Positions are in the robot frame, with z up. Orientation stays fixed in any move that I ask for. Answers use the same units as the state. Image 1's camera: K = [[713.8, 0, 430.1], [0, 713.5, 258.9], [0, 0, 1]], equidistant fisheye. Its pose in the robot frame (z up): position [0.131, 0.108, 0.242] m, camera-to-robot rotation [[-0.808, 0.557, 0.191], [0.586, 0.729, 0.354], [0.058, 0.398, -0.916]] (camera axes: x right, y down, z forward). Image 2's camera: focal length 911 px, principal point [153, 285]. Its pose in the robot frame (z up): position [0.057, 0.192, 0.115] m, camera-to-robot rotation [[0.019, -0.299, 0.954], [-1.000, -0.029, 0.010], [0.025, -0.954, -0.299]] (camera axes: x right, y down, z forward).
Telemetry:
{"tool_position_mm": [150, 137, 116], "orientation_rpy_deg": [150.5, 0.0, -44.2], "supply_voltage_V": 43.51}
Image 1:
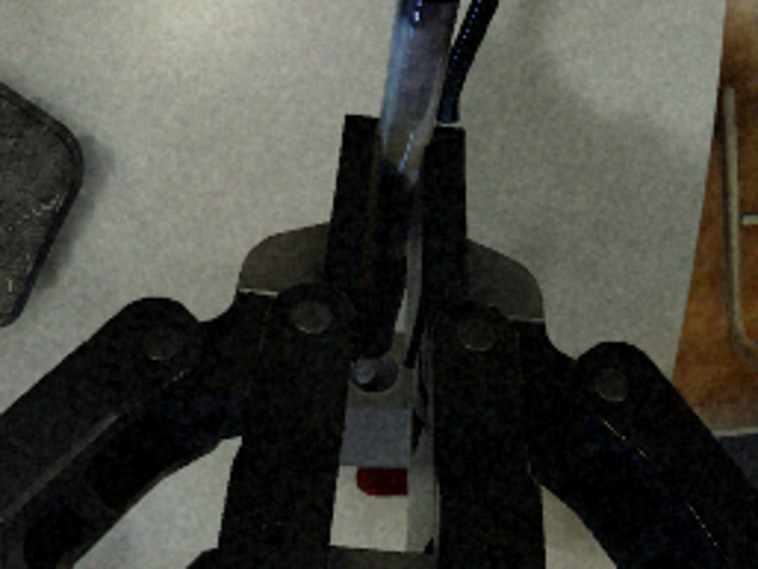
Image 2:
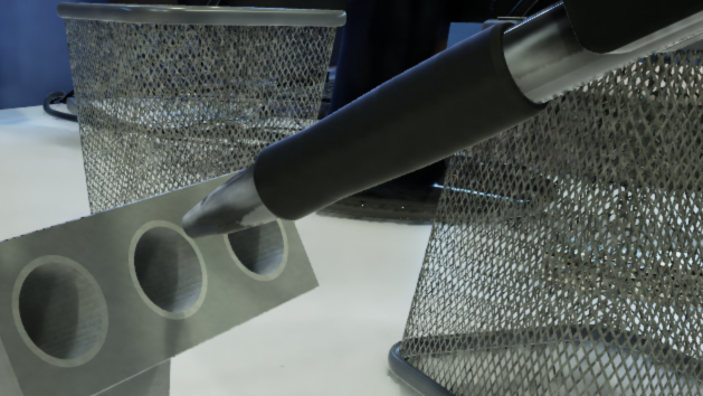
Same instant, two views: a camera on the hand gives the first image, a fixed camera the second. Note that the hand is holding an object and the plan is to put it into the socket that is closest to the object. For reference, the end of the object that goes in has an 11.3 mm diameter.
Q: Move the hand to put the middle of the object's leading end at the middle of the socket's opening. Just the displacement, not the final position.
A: [0, 3, -7]
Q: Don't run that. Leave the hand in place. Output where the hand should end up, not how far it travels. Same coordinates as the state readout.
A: [150, 137, 116]
